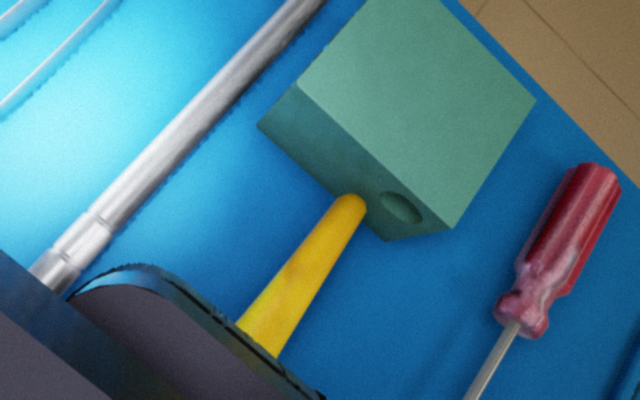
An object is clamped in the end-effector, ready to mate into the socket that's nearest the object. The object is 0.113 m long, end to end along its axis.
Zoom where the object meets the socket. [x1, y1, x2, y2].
[270, 130, 470, 330]
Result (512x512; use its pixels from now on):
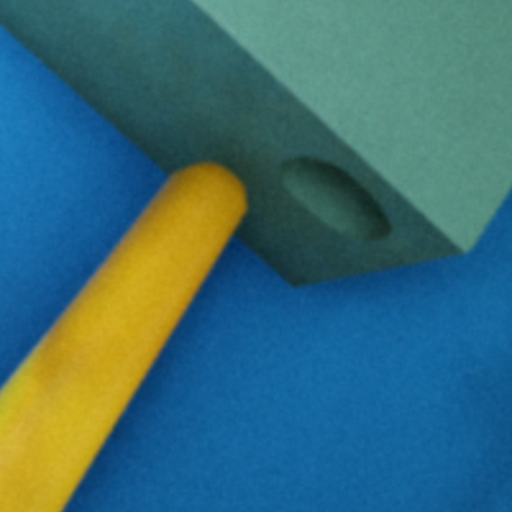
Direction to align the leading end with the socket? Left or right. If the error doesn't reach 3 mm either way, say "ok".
right
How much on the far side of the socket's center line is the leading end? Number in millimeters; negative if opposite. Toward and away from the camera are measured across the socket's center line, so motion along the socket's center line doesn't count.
9
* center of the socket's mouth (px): (333, 198)
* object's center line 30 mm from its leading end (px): (24, 442)
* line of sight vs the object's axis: 66°
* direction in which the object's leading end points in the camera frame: [0.57, -0.73, 0.37]
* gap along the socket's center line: 1 mm
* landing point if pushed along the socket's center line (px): (227, 170)
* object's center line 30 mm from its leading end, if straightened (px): (23, 443)
